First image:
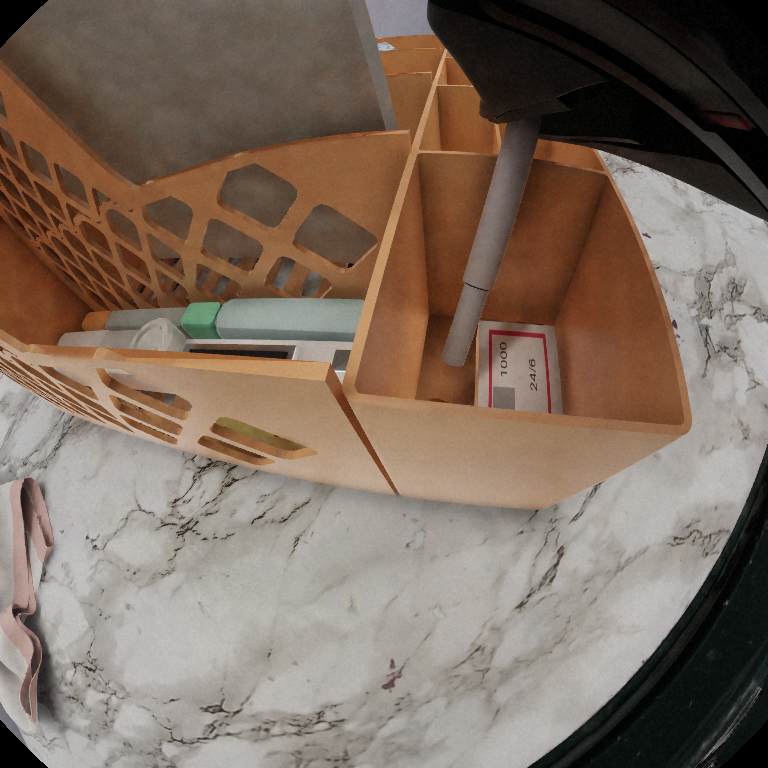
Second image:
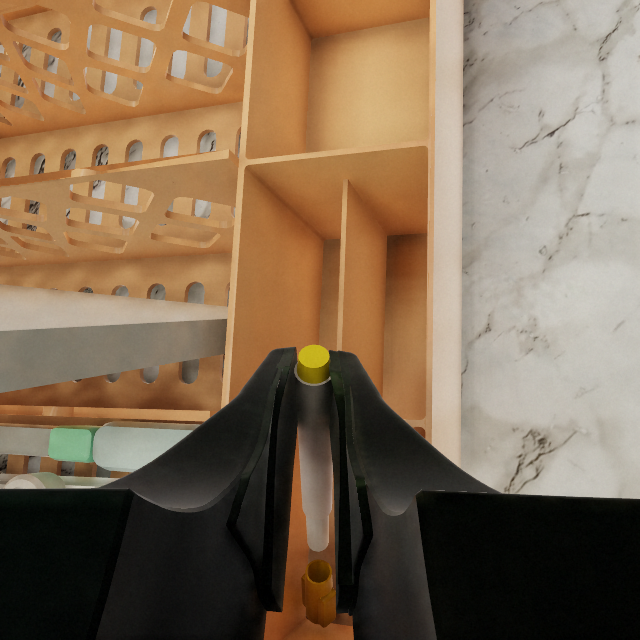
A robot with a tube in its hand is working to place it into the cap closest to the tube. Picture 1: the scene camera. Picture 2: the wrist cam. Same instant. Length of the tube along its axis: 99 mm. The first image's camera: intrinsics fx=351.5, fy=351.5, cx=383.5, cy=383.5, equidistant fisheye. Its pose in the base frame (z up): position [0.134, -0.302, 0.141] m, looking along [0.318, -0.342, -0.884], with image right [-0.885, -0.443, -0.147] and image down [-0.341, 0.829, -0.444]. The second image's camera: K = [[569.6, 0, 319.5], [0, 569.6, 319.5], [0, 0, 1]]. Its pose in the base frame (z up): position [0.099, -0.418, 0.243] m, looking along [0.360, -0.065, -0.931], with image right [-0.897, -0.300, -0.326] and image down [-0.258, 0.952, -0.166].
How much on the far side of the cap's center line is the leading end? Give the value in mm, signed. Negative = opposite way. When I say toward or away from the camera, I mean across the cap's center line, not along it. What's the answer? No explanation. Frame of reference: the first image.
3.1
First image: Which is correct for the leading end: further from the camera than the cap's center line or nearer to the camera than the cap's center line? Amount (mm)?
further, 3.1 mm
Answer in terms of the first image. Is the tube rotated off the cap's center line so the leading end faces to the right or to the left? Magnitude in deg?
left, 2.4°
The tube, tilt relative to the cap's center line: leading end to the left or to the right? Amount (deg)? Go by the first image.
left, 2.4°
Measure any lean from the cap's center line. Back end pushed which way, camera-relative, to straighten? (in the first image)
Away from the camera.
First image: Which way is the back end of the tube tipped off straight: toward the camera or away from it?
The back end is tipped toward the camera.
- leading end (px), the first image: [452, 360]
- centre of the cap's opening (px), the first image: [442, 404]
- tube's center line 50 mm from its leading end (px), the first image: [501, 207]
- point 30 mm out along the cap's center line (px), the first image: [469, 315]
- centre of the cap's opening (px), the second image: [318, 571]
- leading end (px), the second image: [318, 541]
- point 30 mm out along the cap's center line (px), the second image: [318, 522]
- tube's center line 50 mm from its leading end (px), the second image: [316, 466]
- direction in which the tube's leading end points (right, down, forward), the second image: [0.01, 0.71, 0.71]
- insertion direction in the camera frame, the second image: [0.00, 0.81, 0.59]
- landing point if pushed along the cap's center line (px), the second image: [318, 563]
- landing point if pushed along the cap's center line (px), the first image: [440, 400]
